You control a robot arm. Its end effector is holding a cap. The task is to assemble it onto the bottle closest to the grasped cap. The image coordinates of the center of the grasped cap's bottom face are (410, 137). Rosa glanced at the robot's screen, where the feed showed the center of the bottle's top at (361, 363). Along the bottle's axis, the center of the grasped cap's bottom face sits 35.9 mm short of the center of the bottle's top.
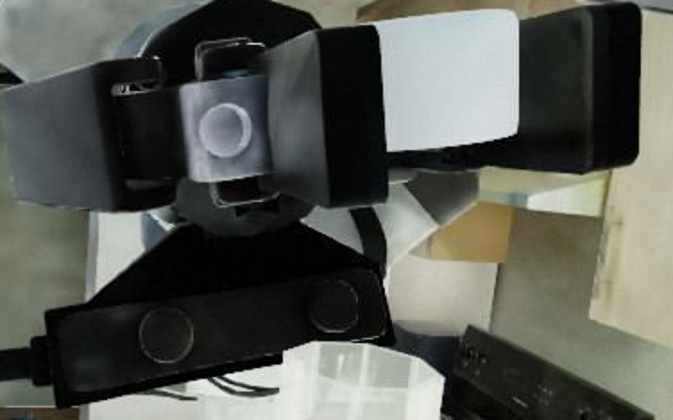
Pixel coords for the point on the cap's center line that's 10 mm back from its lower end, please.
(408, 71)
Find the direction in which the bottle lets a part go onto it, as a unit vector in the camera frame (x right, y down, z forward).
[-0.08, 0.98, 0.15]
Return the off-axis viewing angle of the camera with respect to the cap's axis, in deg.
84°
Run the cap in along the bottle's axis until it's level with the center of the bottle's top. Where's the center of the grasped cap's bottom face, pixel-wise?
(383, 360)
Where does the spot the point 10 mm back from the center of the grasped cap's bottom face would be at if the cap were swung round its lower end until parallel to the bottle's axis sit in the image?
(418, 71)
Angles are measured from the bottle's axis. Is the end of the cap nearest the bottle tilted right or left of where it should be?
right
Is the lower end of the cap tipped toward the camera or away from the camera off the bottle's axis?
away
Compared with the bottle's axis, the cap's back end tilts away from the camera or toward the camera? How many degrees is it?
toward, 8°
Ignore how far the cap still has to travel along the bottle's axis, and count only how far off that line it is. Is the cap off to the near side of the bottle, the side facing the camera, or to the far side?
far
